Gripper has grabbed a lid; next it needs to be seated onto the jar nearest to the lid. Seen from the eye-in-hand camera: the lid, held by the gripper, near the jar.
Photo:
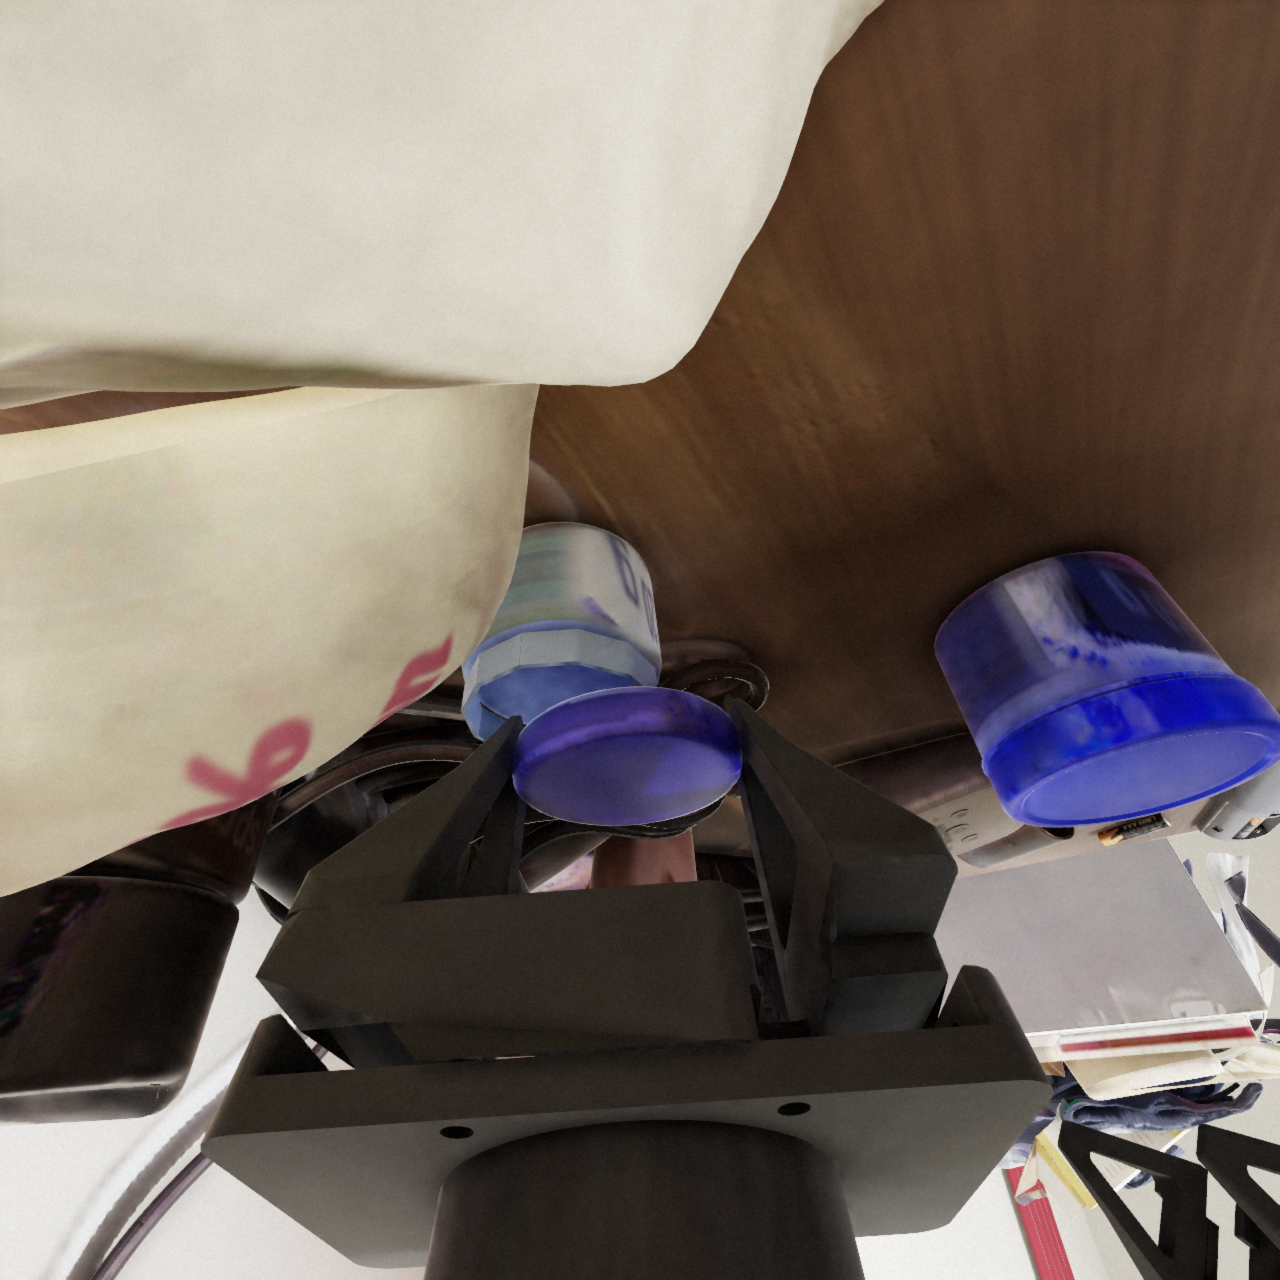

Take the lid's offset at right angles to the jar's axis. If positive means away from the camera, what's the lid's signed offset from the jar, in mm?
+2.7 mm
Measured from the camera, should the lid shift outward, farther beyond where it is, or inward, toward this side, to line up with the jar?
Inward
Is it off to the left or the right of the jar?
right
